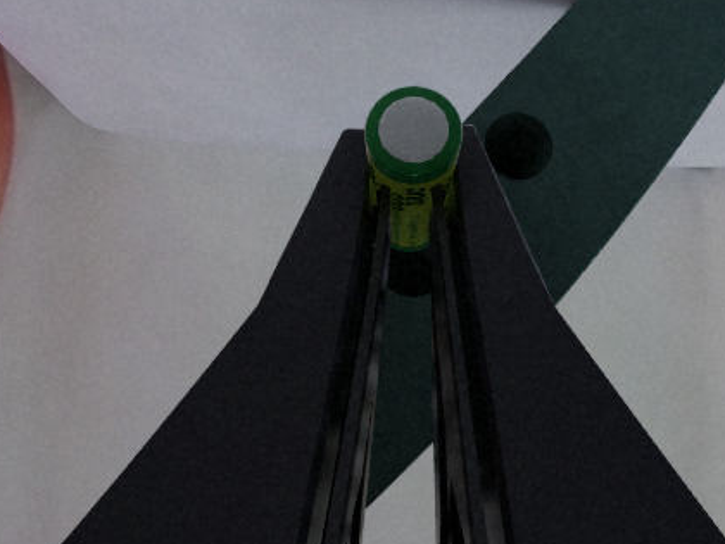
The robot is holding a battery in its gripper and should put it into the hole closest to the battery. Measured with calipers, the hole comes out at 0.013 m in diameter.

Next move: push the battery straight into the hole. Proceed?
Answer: No. Tilt the battery's rear end 4 degrees right, pivoting on its leading end. Shift the battery 2 mm right and 4 mm toward the bottom of the picture. Then slide it straight in.
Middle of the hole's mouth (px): [412, 259]
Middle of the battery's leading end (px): [408, 222]
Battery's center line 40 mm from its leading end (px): [413, 140]
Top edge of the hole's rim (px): [412, 223]
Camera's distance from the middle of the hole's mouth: 12.9 cm
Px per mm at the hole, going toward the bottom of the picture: 5.7
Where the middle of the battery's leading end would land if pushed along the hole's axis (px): [403, 234]
